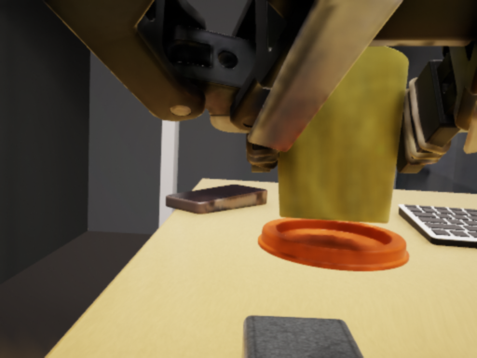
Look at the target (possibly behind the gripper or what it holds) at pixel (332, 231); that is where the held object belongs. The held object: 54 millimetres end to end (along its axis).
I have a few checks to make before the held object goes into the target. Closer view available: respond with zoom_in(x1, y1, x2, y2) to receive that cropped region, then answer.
zoom_in(170, 50, 460, 340)
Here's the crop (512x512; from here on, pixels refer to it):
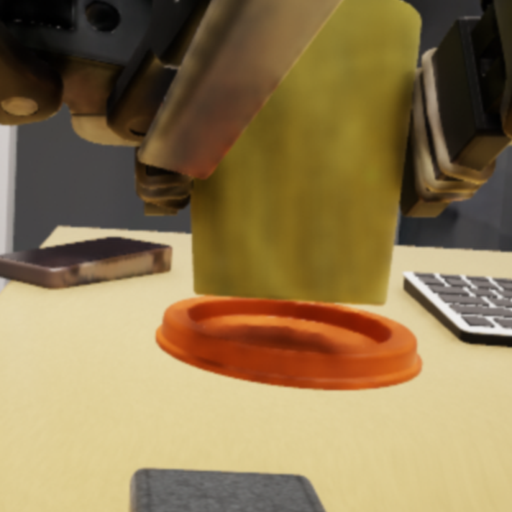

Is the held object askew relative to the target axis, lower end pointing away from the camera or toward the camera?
Toward

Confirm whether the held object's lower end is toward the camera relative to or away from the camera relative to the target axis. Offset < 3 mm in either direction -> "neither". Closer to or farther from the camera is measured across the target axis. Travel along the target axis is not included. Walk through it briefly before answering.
Lower end at (287, 300), target at (287, 320)
Gap along the axis ≈ 5.2 mm
Pushed straight in, it lands at (285, 326)
Its miss has a component of 6.6 px toward the camera
Scale that way ≈ 1.14 px/mm
Offset = 6.6 / 1.14 = 5.8 mm
So: Toward

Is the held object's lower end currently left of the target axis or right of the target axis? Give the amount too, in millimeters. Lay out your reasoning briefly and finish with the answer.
Lower end at (287, 300), target at (287, 320)
Gap along the axis ≈ 5.2 mm
Pushed straight in, it lands at (285, 326)
Its miss has a component of 1.7 px left
Scale that way ≈ 5.21 px/mm
Offset = 1.7 / 5.21 = 0.3 mm
So: Left, 0.3 mm

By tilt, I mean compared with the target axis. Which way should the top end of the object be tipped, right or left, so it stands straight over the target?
It should be tipped right.

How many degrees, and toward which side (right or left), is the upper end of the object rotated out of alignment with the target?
2° to the left
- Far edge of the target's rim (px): (289, 300)
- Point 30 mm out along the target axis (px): (299, 169)
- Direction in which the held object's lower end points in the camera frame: [-0.06, 1.00, -0.08]
